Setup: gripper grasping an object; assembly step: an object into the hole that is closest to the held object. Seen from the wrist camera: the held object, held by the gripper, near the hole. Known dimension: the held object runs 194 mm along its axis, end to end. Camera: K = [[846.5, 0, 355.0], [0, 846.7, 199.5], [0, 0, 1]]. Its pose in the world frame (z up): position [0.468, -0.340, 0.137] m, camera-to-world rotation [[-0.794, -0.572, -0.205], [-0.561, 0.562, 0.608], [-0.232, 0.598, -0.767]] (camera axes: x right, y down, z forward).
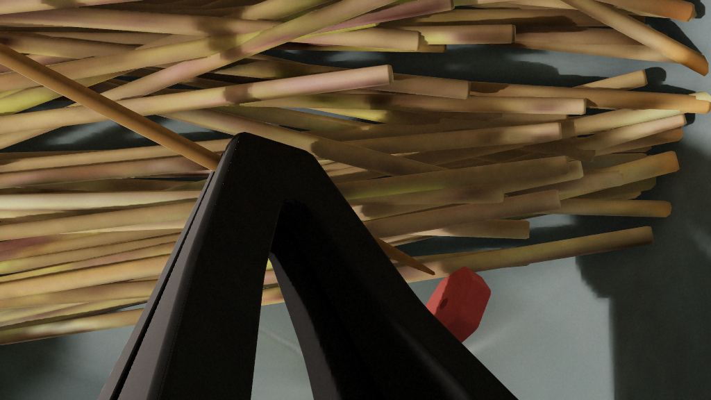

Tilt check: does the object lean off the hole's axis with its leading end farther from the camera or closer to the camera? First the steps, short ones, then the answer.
If it were straight, the object would be seen about 69° from end-on
It's seen about 63° from end-on
Its back end leans 69 - 63 = 6° closer to the camera, so its leading end points farther from the camera
Answer: farther
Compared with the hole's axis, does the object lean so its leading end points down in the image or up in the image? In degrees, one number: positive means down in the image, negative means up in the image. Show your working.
Leading end at [435, 274]
50 mm back along its center line: [172, 140]
If it were straight, that would be at [189, 107]
The difference has a component of 36.3 px down in the image
At about 6.45 px/mm, that's 36.3 / 6.45 = 5.6 mm
Its back end leans asin(5.6 / 50) = 6° that way, so its leading end points up in the image
Answer: -6
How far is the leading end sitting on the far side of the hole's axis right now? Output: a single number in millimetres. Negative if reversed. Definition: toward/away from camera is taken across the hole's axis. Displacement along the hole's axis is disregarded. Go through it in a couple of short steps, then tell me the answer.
Leading end at [435, 274], hole at [443, 303]
Gap along the axis ≈ 3.0 mm
Pushed straight in, it lands at [448, 283]
Its miss has a component of 6.9 px farther from the camera
Scale that way ≈ 2.22 px/mm
Offset = 6.9 / 2.22 = 3.1 mm
Answer: +3.1
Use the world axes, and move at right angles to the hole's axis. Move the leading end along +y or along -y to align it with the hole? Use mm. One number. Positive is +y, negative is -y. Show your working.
Move down in the image ≈ 3.3 mm, along [-0.02, 0.76, 0.65]
Move farther from the camera ≈ -3.1 mm, along [0.03, 0.65, -0.76]
y: 3.3 × 0.76 + -3.1 × 0.65 = 0.5 mm
Answer: +0.5
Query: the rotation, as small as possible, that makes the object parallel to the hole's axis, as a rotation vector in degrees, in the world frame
[0, 9, -1]
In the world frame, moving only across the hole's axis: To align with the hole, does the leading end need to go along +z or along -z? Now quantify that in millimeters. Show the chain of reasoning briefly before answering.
Move down in the image ≈ 3.3 mm, along [-0.02, 0.76, 0.65]
Move farther from the camera ≈ -3.1 mm, along [0.03, 0.65, -0.76]
z: 3.3 × 0.65 + -3.1 × -0.76 = 4.5 mm
Answer: +z, 4.5 mm
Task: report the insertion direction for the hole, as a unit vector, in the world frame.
[-1.00, 0.00, -0.04]
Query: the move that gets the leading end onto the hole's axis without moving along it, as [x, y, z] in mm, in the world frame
[-0.2, 0.5, 4.5]
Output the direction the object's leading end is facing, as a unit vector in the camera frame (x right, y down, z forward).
[0.83, 0.44, 0.34]
